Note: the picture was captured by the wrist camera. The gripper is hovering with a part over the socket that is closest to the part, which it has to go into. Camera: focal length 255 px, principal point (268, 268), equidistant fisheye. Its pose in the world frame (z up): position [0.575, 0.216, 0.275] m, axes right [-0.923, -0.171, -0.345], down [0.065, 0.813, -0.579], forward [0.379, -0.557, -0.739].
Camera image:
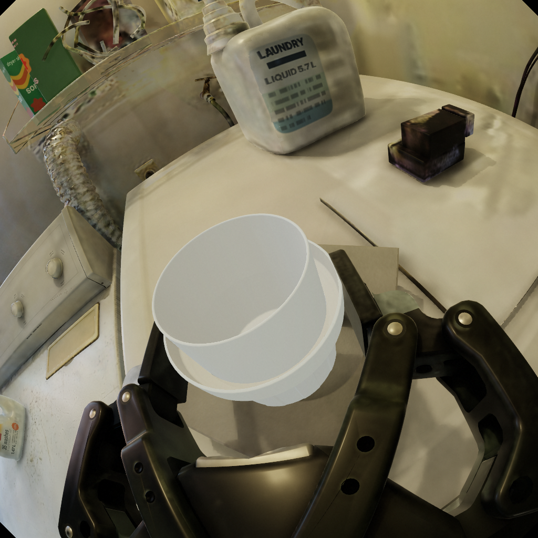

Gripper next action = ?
Tilt the part's rear end 6.8° toward the bottom of the picture, pivoting on its leading end. Move the part 10.9 mm right and 8.1 mm toward the top of the picture. Then slide it straight in.
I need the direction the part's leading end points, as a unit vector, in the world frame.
[0.00, 0.12, -0.99]
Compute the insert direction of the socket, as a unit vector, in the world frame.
[0.00, 0.00, -1.00]
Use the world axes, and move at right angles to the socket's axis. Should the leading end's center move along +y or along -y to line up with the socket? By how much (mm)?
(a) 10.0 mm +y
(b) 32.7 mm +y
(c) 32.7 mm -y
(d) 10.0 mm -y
d
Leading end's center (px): (280, 352)
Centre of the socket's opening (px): (302, 338)
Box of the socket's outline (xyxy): [245, 285, 365, 400]
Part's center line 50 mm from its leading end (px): (240, 294)
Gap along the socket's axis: 5.5 mm
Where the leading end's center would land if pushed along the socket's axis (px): (283, 355)
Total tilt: 6.9°
